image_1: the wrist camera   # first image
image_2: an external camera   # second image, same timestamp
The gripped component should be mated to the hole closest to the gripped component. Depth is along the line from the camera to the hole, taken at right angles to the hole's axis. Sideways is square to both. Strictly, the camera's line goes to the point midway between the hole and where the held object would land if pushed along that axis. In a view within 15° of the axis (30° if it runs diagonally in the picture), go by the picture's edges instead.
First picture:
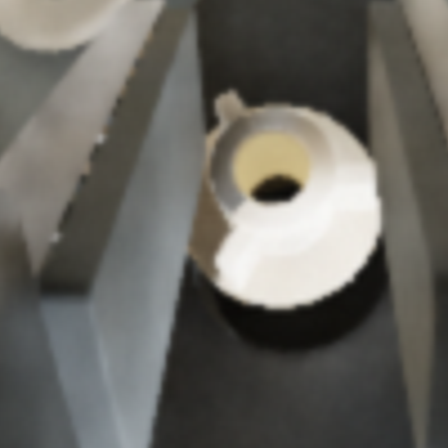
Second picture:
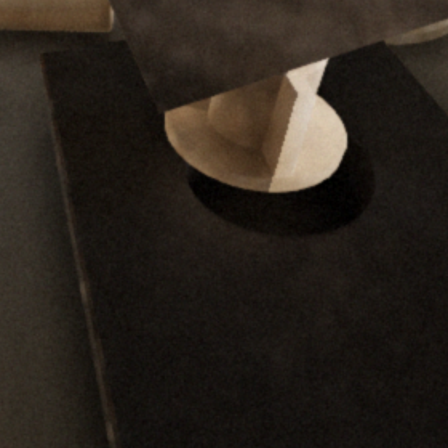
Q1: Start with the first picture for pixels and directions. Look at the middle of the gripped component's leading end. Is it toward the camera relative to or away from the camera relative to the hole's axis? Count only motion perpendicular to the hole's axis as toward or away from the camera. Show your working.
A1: The first picture: leading end at [279, 206], hole at [290, 251]
The second picture: leading end at [250, 133], hole at [276, 169]
Let g be the gap along the axis, d the offset away from the first picture's camera, and s the offset to the right in the first picture
s ≈ 1.7 mm
In the first picture it looks 5.1 mm out along the axis: 0.28 g + 0.96 d - 0.03 s = 5.1
In the second picture it looks 4.5 mm out along the axis: 0.72 g + 0.08 d + 0.68 s = 4.5
Solving: g = 4.2 mm, d = 4.1 mm
=> Away

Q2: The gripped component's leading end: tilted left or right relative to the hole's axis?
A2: Left

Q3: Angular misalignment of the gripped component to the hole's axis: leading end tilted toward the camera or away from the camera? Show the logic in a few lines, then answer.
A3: Leading end at [279, 206]
10 mm back along its center line: [276, 187]
If it were straight, that would be at [265, 180]
The difference has a component of 11.1 px toward the camera
At about 8.74 px/mm, that's 11.1 / 8.74 = 1.3 mm
Its upper end leans asin(1.3 / 10) = 7° that way, so its leading end points away from the camera
=> Away

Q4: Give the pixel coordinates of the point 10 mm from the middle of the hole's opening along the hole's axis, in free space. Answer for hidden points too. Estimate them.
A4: [276, 230]

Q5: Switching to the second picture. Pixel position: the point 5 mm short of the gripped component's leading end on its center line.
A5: [258, 105]

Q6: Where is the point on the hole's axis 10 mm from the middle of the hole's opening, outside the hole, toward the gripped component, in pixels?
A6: [284, 114]

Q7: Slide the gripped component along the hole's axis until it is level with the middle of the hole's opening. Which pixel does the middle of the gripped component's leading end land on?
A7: [248, 154]

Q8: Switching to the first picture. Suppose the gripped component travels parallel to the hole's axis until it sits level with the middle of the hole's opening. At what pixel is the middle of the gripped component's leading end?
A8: [285, 216]
